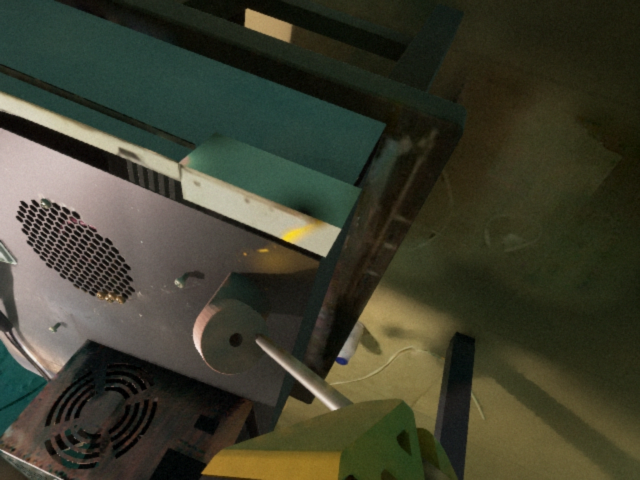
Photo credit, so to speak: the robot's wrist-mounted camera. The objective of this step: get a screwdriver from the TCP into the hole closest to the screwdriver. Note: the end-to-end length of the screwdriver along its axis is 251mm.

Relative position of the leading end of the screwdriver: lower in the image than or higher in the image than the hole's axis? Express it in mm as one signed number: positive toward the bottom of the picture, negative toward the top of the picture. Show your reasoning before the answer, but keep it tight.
Leading end at (256, 335), hole at (235, 339)
Gap along the axis ≈ 2.0 mm
Pushed straight in, it lands at (254, 334)
Its miss has a component of 3.6 px toward the top of the picture
Scale that way ≈ 2.29 px/mm
Offset = 3.6 / 2.29 = 1.6 mm
So: -1.6
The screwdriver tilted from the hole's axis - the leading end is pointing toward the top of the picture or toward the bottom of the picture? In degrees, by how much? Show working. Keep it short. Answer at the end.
Leading end at (256, 335)
50 mm back along its center line: (303, 374)
If it were straight, that would be at (302, 371)
The difference has a component of 3.3 px toward the bottom of the picture
At about 3.06 px/mm, that's 3.3 / 3.06 = 1.1 mm
Its rear end leans asin(1.1 / 50) = 1° that way, so its leading end points toward the top of the picture
So: up, 1 deg
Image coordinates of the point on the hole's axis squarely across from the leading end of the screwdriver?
(237, 341)
